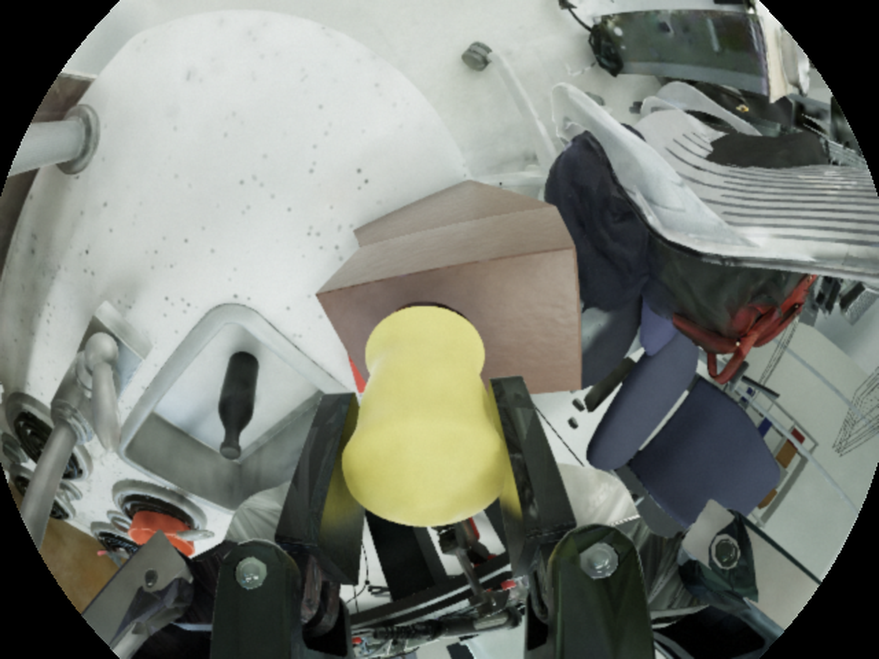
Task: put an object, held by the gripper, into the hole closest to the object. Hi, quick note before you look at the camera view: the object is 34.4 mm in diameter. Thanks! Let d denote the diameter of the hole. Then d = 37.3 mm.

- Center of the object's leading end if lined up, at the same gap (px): (414, 391)
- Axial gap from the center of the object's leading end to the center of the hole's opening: 24.8 mm
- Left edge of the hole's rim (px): (385, 326)
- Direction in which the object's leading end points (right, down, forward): [-0.04, -0.49, 0.87]
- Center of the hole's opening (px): (431, 343)
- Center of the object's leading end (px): (424, 359)
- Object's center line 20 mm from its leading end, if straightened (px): (406, 413)
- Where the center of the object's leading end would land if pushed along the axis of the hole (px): (441, 311)

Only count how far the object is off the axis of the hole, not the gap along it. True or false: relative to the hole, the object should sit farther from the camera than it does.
True

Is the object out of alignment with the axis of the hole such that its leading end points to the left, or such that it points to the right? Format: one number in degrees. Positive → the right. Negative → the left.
-10.8

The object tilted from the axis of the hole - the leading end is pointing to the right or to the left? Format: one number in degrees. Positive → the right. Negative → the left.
-10.8

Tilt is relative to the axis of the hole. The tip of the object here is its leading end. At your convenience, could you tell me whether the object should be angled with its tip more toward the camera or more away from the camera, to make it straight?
Toward

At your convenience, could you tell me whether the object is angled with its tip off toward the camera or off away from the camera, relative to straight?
Away
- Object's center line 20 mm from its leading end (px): (425, 406)
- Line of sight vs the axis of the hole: 42.3°
